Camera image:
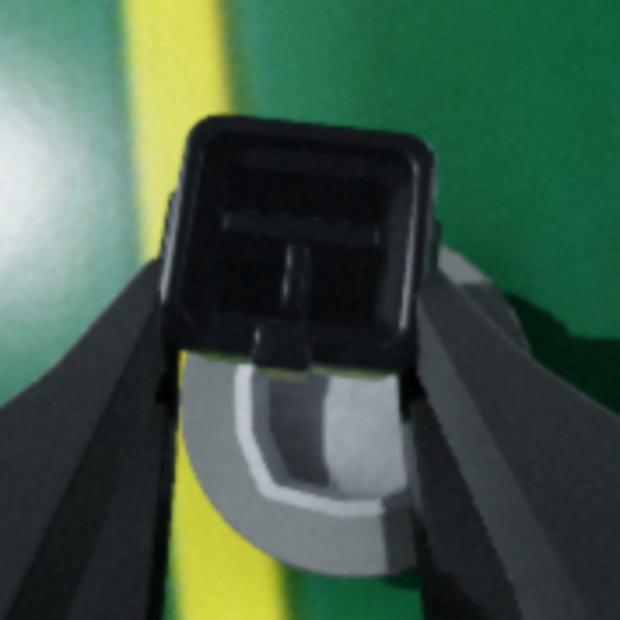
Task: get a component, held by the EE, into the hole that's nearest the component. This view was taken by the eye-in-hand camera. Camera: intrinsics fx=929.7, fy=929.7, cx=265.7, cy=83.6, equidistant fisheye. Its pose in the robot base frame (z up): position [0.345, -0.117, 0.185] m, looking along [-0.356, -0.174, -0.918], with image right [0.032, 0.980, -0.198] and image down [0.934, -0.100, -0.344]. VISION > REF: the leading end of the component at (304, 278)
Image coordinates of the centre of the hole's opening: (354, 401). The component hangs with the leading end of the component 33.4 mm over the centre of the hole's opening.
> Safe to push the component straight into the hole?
No. Swing the component's tail end 8° to the left and 3° toward the bottom of the picture, pivoting on its leading end. Move the component 3 mm to the right and 16 mm toward the bottom of the picture. Then guide it straight in.

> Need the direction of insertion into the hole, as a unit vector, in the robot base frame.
[0.00, 0.00, -1.00]

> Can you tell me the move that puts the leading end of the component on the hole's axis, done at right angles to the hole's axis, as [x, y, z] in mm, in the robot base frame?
[16.5, 2.5, 0.0]

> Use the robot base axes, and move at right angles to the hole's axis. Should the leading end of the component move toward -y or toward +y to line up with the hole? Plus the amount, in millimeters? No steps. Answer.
3 mm +y

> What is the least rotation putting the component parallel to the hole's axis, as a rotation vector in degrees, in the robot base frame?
[8, 3, 0]

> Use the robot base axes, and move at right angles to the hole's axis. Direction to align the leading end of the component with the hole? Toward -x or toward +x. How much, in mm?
17 mm +x

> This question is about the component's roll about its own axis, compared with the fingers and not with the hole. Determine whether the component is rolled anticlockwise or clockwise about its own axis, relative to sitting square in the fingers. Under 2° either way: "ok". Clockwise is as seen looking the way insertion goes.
clockwise

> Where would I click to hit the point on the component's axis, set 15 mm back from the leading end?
(301, 253)

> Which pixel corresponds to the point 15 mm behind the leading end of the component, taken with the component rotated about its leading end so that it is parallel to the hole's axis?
(284, 260)

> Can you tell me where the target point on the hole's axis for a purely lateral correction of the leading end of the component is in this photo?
(327, 397)

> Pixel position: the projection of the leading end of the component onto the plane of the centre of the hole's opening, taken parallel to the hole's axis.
(335, 306)
